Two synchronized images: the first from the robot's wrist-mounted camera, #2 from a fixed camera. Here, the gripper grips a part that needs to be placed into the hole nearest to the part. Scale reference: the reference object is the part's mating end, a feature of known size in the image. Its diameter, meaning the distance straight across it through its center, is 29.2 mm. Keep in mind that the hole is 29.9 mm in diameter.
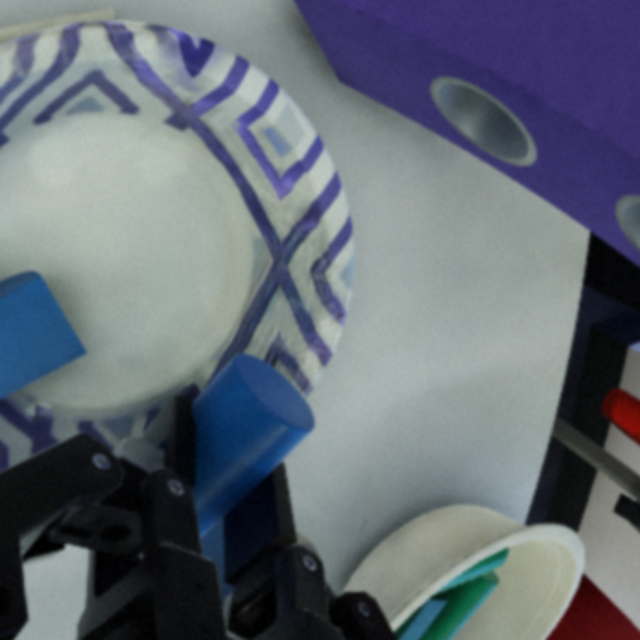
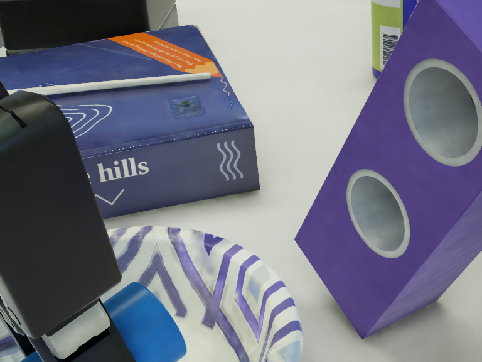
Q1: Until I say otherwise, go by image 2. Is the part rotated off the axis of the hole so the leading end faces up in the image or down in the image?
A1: Up
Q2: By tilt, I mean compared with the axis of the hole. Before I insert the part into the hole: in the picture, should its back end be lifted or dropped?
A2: Lifted
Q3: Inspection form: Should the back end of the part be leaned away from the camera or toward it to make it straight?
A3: The back end should be leaned 4° toward the camera.
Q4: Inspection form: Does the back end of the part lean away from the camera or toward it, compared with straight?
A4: The back end leans 4° away from the camera.
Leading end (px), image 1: (276, 390)
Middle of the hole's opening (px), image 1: (482, 122)
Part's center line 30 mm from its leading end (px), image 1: (207, 462)
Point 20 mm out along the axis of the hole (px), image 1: (443, 176)
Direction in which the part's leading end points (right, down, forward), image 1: [0.58, -0.70, -0.41]
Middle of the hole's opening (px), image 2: (376, 213)
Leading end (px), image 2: (159, 317)
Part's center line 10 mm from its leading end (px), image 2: (134, 336)
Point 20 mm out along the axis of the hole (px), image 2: (334, 232)
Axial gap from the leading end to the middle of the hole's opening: 9.30 cm
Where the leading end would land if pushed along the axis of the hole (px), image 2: (378, 218)
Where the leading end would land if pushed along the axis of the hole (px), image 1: (480, 124)
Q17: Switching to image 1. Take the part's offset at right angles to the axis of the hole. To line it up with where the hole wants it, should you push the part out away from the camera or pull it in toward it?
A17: Pull in
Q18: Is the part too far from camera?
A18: Yes
